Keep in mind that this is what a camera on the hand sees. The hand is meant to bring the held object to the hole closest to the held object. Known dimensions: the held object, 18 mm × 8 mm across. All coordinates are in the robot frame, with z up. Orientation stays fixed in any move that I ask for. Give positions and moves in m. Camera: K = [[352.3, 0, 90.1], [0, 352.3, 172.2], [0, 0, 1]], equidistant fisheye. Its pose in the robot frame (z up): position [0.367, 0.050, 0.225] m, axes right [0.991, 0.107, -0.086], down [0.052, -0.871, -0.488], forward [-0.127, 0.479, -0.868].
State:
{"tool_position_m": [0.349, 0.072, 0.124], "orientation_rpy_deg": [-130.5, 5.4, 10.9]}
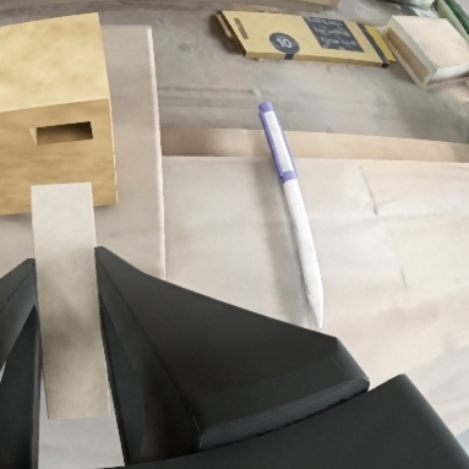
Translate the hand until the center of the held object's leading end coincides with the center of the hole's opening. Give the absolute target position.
[0.346, 0.092, 0.124]
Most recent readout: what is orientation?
[-130.5, 5.4, 10.9]
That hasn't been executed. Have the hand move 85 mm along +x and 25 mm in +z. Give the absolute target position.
[0.434, 0.072, 0.149]
